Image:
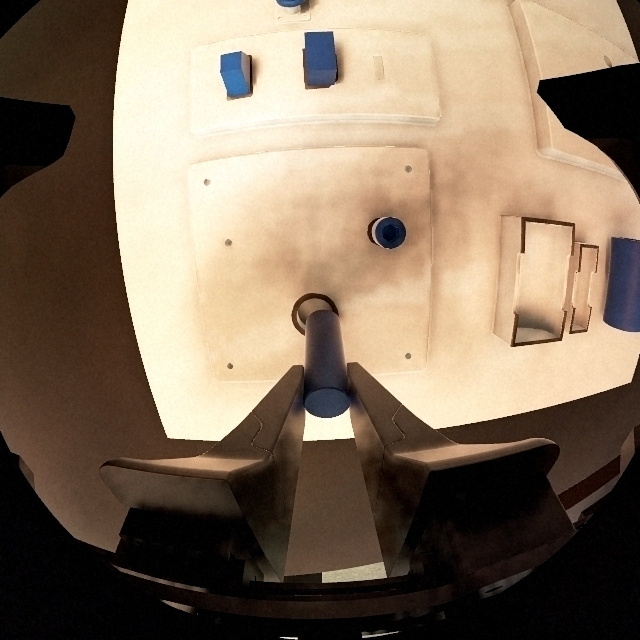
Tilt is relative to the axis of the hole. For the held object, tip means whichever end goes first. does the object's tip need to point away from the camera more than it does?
yes
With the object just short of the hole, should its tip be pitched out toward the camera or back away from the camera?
Back away from the camera
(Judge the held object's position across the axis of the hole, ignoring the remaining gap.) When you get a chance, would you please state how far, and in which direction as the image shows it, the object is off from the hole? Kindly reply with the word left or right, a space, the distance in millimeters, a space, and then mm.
right 4 mm
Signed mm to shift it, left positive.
4 mm
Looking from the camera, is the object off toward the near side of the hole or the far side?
Far side
